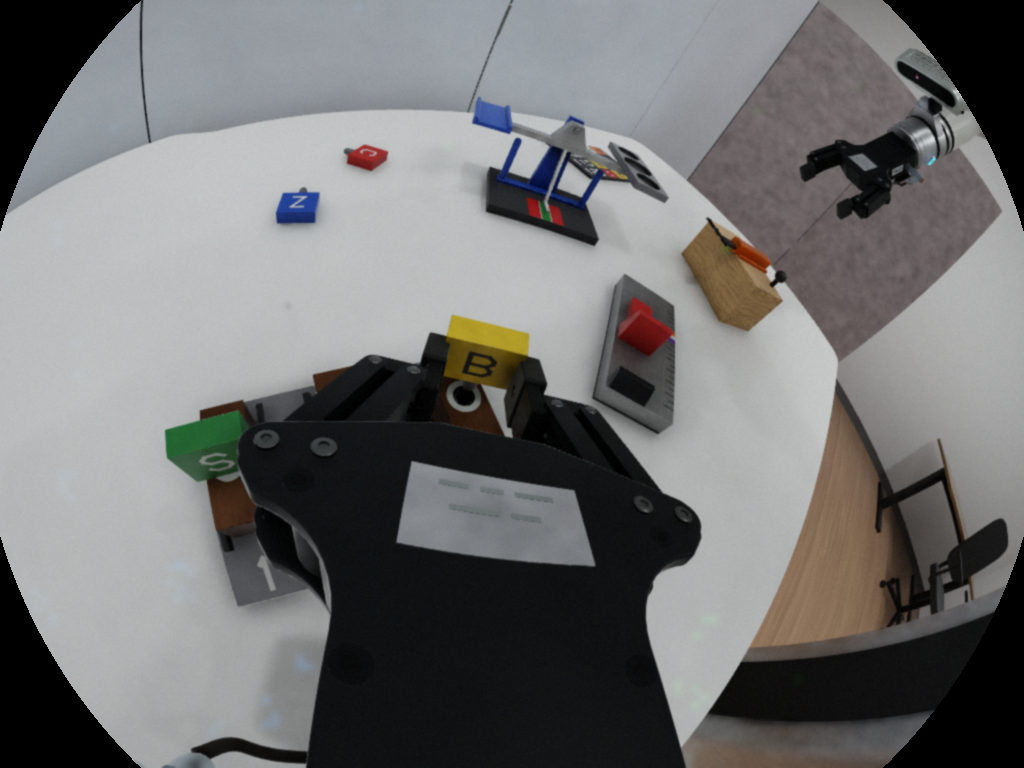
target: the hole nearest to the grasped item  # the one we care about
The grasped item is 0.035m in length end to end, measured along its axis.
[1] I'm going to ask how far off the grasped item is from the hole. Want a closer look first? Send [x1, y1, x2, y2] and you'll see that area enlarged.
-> [430, 330, 530, 430]
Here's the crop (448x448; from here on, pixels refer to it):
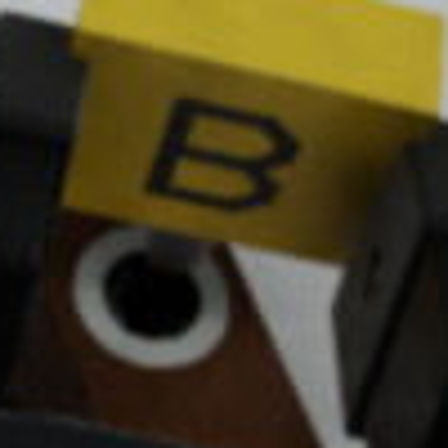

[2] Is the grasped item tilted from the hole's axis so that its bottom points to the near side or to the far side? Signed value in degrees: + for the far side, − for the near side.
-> +4

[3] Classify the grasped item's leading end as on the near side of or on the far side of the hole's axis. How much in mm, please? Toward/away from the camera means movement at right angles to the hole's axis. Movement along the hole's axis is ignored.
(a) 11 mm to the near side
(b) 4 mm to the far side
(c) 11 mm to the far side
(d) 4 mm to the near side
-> b

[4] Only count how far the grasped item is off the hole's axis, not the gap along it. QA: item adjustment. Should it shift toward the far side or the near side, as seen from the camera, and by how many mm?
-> Near side, 4 mm

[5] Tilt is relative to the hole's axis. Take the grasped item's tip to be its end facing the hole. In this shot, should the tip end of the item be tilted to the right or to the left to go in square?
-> It should be tilted to the left.

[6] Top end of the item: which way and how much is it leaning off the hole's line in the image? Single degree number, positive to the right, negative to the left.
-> -3°

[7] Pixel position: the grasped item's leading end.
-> [172, 252]

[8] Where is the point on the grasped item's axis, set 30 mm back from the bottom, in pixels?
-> [251, 59]

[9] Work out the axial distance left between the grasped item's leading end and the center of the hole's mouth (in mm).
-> 2 mm

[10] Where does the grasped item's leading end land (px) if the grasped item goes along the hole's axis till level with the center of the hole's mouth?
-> [166, 264]

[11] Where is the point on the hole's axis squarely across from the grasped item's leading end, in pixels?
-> [158, 283]

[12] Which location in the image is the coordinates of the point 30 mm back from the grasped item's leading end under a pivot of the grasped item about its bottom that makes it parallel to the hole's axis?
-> [280, 48]
